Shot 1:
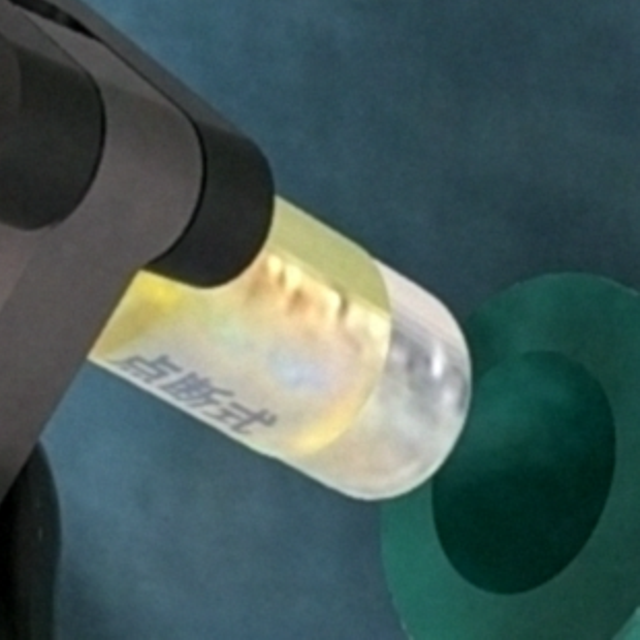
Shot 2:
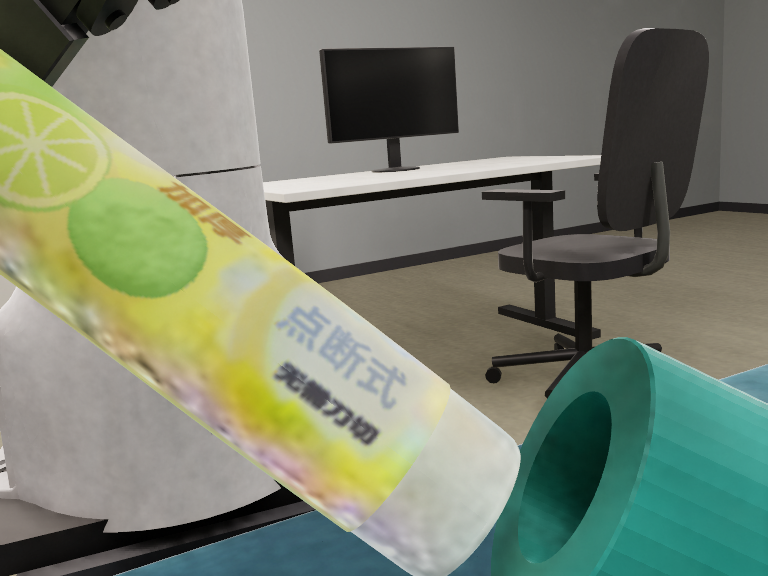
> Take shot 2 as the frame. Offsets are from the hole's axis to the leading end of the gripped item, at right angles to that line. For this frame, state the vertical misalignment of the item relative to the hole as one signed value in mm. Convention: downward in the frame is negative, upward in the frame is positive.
-15.0 mm

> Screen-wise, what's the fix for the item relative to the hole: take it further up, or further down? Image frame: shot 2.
Take it further up on the screen.

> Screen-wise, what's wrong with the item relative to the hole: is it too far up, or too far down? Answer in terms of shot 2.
It's too far down on the screen.

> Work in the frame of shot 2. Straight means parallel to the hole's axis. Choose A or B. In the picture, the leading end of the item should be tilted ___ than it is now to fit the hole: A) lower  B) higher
B
